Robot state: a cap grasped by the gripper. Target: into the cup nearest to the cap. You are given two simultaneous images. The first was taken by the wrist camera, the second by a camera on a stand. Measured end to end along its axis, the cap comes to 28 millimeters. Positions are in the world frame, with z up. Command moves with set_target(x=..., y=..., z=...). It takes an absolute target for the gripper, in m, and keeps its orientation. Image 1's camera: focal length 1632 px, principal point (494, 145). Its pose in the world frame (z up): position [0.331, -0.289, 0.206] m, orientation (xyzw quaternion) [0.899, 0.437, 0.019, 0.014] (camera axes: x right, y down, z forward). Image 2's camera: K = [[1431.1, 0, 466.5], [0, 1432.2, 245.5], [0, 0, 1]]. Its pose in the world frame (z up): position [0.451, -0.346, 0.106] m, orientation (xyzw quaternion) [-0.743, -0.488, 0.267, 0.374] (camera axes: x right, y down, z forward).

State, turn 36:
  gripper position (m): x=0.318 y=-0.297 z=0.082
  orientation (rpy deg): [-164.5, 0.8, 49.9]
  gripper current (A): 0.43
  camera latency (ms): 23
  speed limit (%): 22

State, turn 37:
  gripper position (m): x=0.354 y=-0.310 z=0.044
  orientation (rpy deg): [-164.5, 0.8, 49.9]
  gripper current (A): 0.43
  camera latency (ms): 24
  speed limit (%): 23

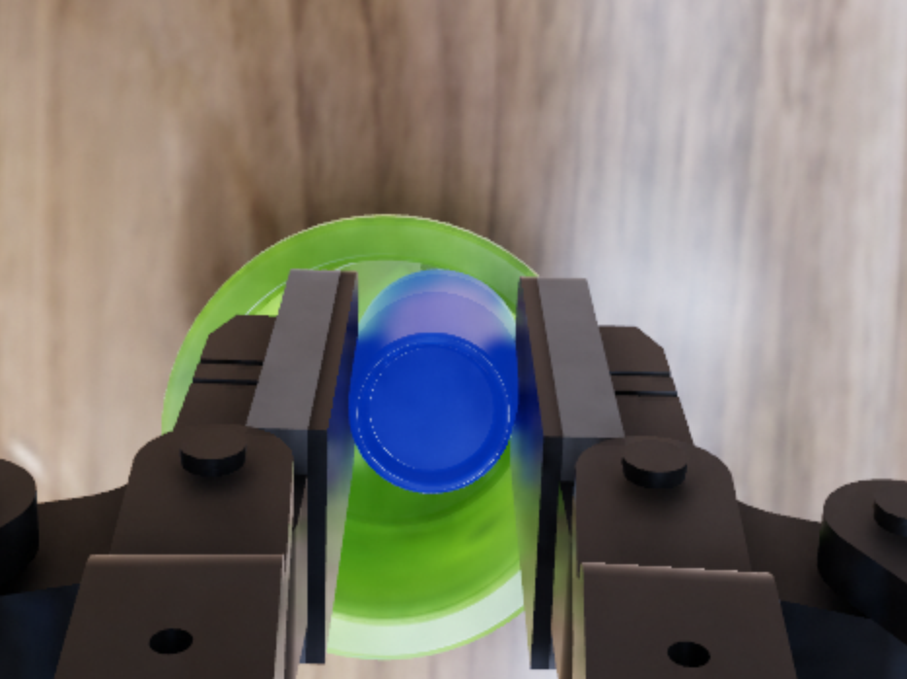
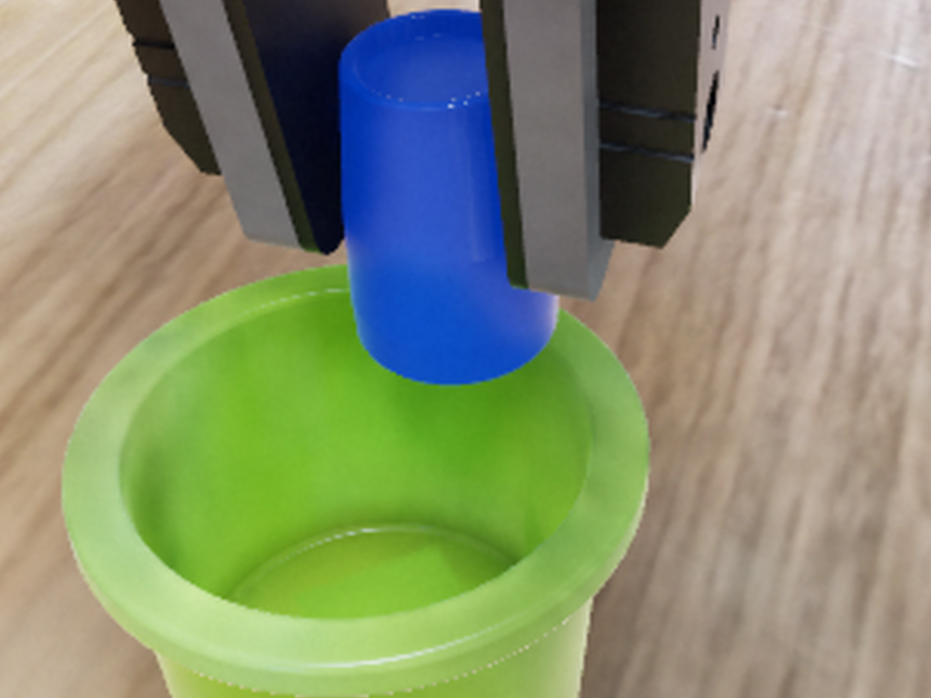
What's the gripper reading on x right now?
0.354
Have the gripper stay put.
set_target(x=0.354, y=-0.310, z=0.044)
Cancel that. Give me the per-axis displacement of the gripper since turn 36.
x=0.036 y=-0.013 z=-0.038
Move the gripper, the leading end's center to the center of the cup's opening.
set_target(x=0.359, y=-0.322, z=0.039)
